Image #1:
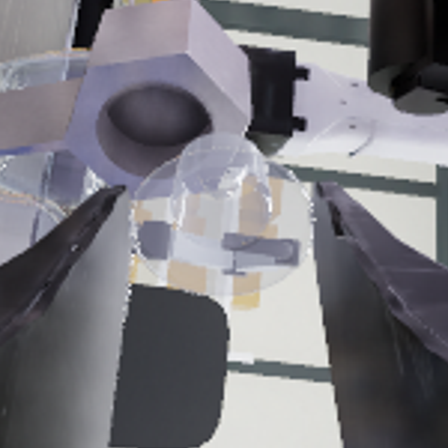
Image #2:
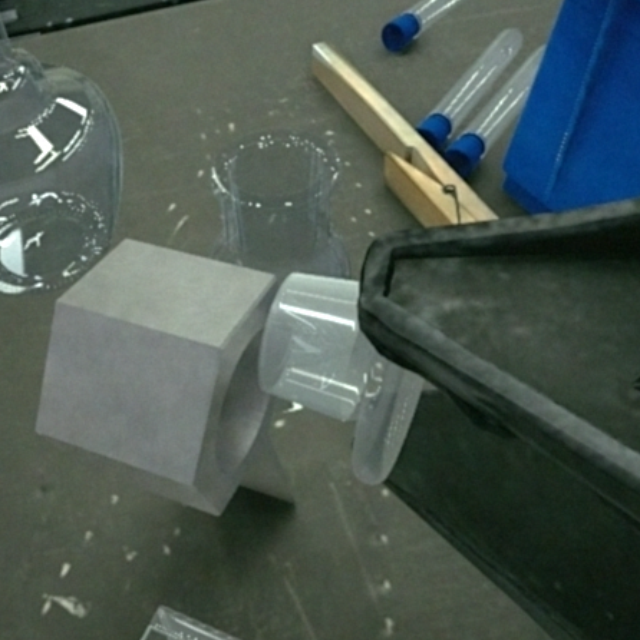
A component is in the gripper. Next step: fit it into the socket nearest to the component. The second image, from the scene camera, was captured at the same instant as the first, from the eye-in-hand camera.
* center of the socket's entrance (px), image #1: (154, 132)
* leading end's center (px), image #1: (220, 167)
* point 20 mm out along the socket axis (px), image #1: (147, 185)
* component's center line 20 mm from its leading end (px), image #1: (221, 226)
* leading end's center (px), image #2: (281, 333)
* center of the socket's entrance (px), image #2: (247, 401)
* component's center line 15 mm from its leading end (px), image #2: (370, 356)
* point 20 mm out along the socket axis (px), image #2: (353, 434)
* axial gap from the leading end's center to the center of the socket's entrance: 0.0053 m
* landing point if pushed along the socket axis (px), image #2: (251, 325)
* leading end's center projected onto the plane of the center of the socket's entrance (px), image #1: (220, 154)
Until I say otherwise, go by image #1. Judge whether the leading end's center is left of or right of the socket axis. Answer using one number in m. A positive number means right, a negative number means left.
0.0160
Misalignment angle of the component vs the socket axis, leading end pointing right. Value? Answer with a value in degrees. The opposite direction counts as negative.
-1
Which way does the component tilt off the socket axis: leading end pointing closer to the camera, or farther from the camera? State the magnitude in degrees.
0°
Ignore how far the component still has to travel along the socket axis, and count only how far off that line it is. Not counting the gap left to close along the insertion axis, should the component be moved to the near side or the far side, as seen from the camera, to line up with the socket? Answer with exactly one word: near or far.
near
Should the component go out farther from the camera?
No
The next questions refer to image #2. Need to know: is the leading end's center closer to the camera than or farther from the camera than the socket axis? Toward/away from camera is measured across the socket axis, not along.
closer
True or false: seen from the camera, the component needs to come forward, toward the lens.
False
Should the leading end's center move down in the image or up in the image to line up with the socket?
down
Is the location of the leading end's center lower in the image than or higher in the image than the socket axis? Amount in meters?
higher, 0.0129 m
